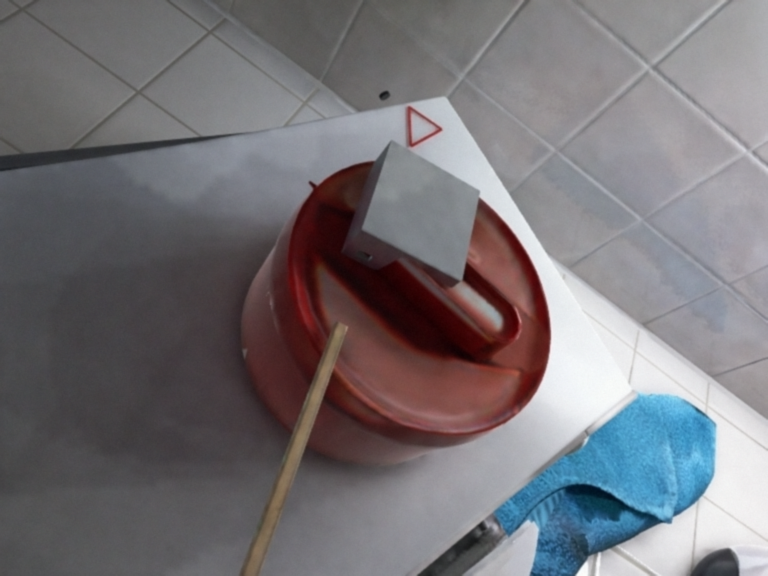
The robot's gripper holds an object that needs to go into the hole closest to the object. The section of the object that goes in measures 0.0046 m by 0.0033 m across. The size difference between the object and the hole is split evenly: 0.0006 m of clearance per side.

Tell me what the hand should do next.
Swing the object's back end 5° farther from the camera, pivoting on its leading end. Move the object 2 mm farther from the camera. Then slide it straight in.

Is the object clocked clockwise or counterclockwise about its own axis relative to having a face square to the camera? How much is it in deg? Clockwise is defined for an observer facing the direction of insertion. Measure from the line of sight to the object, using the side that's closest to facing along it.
Unclear from this view: probably between 43° clockwise and 9° clockwise. A closer look or another angle would help.
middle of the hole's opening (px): (363, 256)
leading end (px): (340, 325)
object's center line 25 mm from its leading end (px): (319, 386)
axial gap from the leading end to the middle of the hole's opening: 33 mm
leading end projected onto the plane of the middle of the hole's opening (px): (364, 253)
